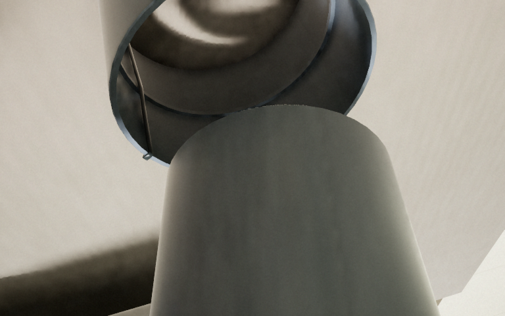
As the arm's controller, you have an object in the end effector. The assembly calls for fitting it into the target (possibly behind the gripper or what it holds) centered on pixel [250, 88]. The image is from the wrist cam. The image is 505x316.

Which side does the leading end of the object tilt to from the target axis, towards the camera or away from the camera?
Away
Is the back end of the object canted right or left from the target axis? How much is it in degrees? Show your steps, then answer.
Leading end at [279, 187]
30 mm back along its center line: [287, 272]
If it were straight, that would be at [312, 271]
The difference has a component of 23.8 px left
At about 3.64 px/mm, that's 23.8 / 3.64 = 6.5 mm
Its back end leans asin(6.5 / 30) = 13° that way, so its leading end points right
Answer: 13 degrees left
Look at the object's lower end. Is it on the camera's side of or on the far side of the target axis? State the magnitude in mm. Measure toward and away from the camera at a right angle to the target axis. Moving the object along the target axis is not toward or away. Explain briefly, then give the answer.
Leading end at [279, 187], target at [250, 88]
Gap along the axis ≈ 30.4 mm
Pushed straight in, it lands at [253, 120]
Its miss has a component of 31.0 px away from the camera
Scale that way ≈ 2.04 px/mm
Offset = 31.0 / 2.04 = 15.2 mm
Answer: 15.2 mm to the far side
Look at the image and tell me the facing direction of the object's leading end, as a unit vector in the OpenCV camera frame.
[-0.03, -0.73, 0.68]
